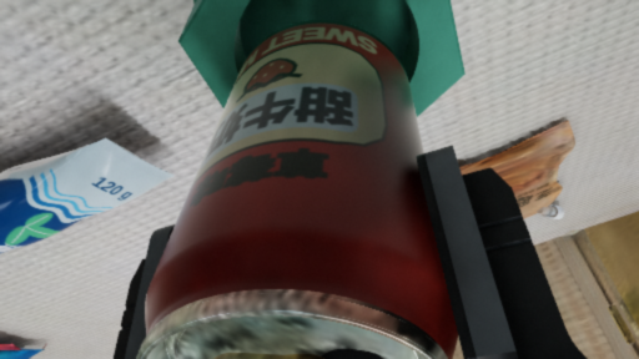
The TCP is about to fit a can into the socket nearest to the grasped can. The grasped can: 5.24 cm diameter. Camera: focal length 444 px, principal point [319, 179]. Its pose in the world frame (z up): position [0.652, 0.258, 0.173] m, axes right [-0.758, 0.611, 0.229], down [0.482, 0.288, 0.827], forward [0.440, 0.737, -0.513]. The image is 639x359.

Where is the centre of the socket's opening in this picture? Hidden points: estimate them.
[326, 59]

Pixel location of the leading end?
[322, 104]

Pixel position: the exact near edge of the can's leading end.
[317, 18]

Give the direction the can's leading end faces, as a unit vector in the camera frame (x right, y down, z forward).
[0.06, -0.64, 0.76]

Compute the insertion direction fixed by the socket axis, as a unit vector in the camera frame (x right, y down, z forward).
[-0.02, -0.69, 0.72]

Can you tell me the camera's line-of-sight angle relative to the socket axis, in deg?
29 degrees

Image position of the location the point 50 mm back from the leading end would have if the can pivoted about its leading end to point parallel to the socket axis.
[329, 233]

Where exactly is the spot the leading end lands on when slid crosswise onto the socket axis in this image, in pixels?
[327, 71]

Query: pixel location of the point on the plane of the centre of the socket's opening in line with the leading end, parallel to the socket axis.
[322, 92]

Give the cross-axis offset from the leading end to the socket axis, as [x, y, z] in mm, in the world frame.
[-8.4, -7.4, -2.5]

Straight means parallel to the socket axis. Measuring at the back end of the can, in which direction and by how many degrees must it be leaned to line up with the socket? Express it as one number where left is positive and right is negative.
-4°

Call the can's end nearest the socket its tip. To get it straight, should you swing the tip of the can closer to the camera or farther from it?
closer

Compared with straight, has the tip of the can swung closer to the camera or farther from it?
farther

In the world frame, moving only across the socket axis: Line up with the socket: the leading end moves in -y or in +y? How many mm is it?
-y, 7.4 mm

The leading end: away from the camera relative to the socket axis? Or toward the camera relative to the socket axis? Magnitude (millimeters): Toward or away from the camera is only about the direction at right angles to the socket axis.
Away, 11.3 mm

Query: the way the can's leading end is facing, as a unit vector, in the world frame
[-0.02, 0.41, -0.91]

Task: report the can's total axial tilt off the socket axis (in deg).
6 degrees
